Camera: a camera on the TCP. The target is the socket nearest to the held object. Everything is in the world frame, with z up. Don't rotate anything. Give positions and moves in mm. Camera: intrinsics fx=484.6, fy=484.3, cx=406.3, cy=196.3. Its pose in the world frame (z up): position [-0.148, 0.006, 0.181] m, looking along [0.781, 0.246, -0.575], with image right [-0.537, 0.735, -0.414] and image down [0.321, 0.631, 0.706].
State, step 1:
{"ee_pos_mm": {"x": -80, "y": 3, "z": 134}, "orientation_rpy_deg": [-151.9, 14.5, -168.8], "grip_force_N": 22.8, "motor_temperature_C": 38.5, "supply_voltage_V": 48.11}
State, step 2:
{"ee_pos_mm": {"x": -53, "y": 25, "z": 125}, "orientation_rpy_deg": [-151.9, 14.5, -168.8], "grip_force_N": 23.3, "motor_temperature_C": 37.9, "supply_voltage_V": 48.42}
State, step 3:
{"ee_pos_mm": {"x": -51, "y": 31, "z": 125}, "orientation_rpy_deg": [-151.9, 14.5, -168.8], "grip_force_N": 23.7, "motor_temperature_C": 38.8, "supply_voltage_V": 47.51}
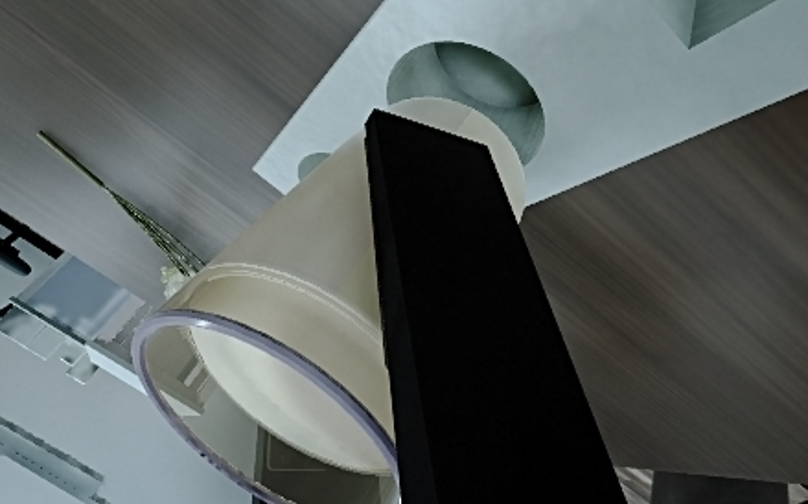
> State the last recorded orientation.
[-151.9, 14.5, -168.8]
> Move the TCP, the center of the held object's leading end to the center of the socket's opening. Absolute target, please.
{"x": -53, "y": 27, "z": 103}
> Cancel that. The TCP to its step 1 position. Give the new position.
{"x": -80, "y": 3, "z": 134}
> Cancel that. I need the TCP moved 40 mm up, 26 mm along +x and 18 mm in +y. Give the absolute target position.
{"x": -25, "y": 49, "z": 165}
